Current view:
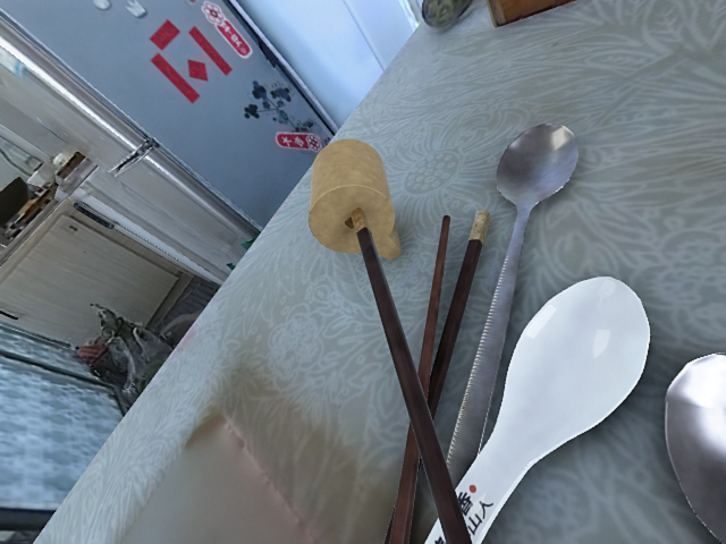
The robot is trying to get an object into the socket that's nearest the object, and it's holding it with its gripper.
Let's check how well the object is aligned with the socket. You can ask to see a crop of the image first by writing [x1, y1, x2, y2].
[290, 150, 410, 270]
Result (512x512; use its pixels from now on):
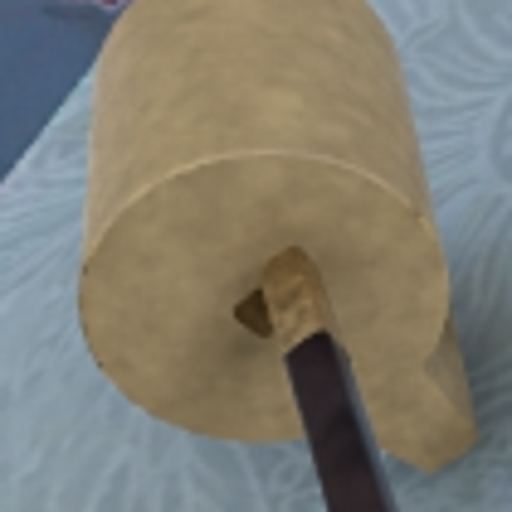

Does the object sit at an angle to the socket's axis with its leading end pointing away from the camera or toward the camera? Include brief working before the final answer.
If it were straight, the object would be seen about 37° from end-on
It's seen about 32° from end-on
Its back end leans 37 - 32 = 5° toward the camera, so its leading end points away from the camera
Answer: Away

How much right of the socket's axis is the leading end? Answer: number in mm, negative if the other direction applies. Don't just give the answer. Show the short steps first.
Leading end at x=288, y=269, socket at x=265, y=312
Gap along the axis ≈ 2.5 mm
Pushed straight in, it lands at x=287, y=258
Its miss has a component of 26.6 px right
Scale that way ≈ 7.18 px/mm
Offset = 26.6 / 7.18 = 3.7 mm
Answer: 3.7

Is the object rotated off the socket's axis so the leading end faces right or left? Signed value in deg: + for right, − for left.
-6

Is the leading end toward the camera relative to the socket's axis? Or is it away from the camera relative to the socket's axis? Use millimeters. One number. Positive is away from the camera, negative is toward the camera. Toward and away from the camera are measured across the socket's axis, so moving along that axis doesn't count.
-8.9

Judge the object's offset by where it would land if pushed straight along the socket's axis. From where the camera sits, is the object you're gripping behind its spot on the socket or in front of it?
In front

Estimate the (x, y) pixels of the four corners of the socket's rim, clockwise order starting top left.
x=227, y=312, x=266, y=281, x=304, y=311, x=265, y=341

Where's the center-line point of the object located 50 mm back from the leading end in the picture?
x=360, y=500

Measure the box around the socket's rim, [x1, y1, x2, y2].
[227, 281, 304, 341]

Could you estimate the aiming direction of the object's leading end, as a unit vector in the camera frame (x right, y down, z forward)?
[-0.17, -0.64, 0.75]

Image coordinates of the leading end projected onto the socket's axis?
x=266, y=323

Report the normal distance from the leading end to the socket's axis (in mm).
9.7 mm
